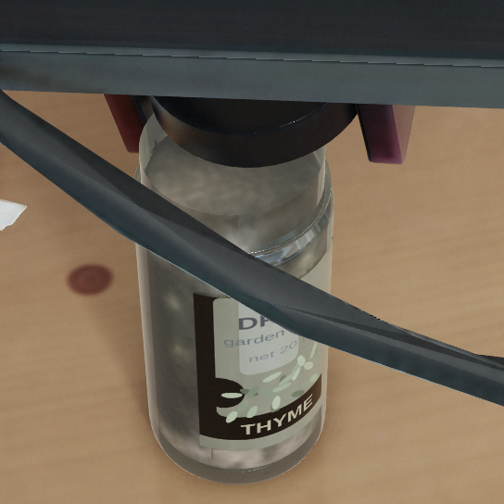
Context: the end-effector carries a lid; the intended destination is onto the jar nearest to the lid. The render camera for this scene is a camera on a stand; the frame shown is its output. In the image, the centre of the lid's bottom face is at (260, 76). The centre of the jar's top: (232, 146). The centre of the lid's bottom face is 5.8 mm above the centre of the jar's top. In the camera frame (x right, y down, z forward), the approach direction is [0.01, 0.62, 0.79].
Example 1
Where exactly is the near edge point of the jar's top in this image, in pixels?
(232, 215)

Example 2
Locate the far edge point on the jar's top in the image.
(231, 80)

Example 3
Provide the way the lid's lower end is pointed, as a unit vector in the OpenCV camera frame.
[0.15, 0.50, 0.85]

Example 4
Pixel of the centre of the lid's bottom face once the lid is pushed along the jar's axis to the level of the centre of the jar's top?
(260, 98)

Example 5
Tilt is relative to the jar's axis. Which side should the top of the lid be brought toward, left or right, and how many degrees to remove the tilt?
Right, 8°

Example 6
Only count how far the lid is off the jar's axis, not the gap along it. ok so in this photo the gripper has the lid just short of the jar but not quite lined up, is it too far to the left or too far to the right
too far to the right

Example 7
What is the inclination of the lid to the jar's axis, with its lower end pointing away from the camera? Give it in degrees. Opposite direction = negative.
8

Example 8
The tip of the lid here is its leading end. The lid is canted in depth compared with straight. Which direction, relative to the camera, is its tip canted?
Away from the camera

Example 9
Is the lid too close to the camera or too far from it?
Too far

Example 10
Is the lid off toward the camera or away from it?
away
